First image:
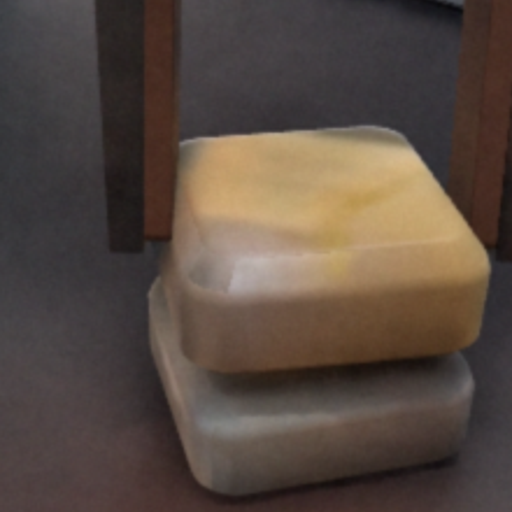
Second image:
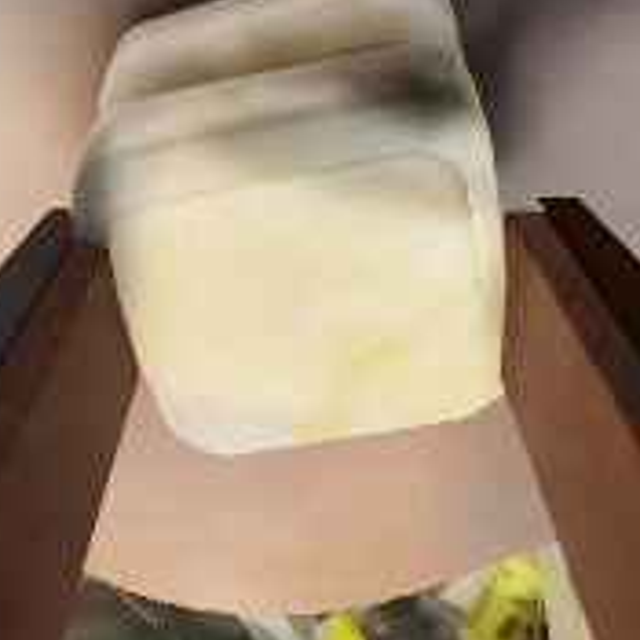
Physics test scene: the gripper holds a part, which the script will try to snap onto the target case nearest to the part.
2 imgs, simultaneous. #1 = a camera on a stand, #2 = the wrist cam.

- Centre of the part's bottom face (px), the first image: (304, 285)
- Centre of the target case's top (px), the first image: (304, 306)
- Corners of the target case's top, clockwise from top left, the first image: (157, 255), (378, 225), (471, 364), (213, 404)
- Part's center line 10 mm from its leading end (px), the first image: (309, 211)
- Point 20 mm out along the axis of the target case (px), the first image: (313, 159)
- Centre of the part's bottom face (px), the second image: (307, 227)
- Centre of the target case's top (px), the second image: (309, 200)
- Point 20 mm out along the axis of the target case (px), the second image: (309, 352)
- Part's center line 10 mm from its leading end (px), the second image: (308, 297)
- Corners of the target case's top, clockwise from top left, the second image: (99, 110), (432, 22), (493, 282), (216, 342)
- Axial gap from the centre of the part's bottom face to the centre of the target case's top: 3 mm
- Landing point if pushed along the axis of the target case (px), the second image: (307, 205)
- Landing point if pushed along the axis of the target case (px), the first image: (302, 309)
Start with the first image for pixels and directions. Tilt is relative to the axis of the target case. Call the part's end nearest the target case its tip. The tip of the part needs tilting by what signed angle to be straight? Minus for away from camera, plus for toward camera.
-3°
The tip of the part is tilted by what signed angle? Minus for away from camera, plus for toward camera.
+3°
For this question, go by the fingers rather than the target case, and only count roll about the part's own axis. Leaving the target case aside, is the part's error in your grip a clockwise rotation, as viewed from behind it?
No
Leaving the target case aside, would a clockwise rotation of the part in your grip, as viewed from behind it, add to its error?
No
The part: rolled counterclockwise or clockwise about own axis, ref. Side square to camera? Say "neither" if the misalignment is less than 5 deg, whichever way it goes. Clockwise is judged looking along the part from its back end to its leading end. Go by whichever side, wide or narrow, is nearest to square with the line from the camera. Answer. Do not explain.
Counterclockwise
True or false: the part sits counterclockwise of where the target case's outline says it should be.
False.
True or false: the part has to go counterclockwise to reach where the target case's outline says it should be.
True.
